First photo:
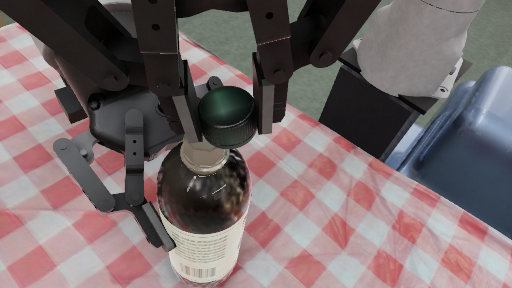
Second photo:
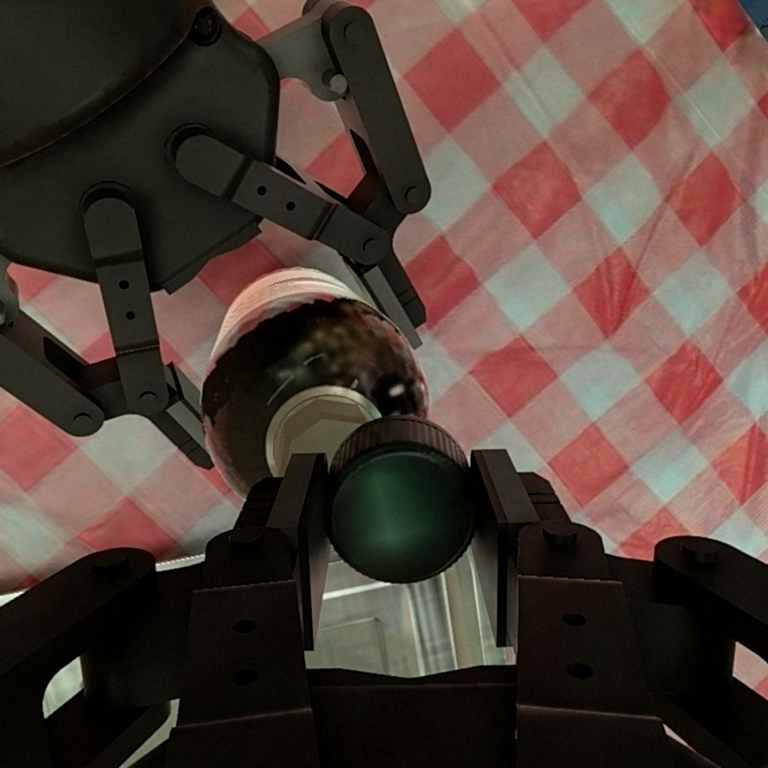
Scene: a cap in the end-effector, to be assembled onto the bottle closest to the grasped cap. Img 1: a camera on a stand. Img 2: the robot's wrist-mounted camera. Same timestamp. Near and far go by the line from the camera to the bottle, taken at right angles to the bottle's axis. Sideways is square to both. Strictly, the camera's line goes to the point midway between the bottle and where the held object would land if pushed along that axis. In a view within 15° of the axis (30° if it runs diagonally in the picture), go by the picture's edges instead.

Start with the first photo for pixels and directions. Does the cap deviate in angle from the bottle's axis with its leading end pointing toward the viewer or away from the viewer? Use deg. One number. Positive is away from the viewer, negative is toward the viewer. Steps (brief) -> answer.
Leading end at x=229, y=126
10 mm back along its center line: x=228, y=114
If it were straight, that would be at x=230, y=113
The difference has a component of 1.1 px toward the viewer
At about 1.4 px/mm, that's 1.1 / 1.4 = 0.8 mm
Its back end leans asin(0.8 / 10) = 5° that way, so its leading end points away from the viewer
Answer: 5

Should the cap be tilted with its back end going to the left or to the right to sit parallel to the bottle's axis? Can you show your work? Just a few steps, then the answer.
Leading end at x=229, y=126
10 mm back along its center line: x=228, y=114
If it were straight, that would be at x=230, y=113
The difference has a component of 2.9 px to the left
At about 1.94 px/mm, that's 2.9 / 1.94 = 1.5 mm
Its back end leans asin(1.5 / 10) = 9° that way, so its leading end points to the right
Answer: right
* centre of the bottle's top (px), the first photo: x=205, y=134
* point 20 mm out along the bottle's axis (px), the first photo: x=205, y=109
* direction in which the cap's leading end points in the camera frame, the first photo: [0.02, 0.56, 0.83]
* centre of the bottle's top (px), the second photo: x=334, y=466
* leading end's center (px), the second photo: x=399, y=482
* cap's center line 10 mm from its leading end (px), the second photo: x=400, y=501
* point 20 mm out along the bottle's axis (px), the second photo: x=344, y=498
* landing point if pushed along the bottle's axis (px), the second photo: x=392, y=469
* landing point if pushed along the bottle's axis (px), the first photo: x=228, y=136
